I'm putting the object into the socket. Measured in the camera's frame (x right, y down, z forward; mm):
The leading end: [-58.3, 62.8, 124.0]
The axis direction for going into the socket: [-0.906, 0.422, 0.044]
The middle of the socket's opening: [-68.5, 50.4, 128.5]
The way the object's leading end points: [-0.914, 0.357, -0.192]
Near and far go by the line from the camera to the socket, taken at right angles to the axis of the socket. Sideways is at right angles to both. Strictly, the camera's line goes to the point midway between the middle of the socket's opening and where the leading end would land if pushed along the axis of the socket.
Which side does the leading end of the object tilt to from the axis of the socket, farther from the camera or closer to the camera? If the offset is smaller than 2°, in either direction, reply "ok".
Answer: closer
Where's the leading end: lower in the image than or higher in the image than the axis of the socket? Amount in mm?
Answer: 16.0 mm lower
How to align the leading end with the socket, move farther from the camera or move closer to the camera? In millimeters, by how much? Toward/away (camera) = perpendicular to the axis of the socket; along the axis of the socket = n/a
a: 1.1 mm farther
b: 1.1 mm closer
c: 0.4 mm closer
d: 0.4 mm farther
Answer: a
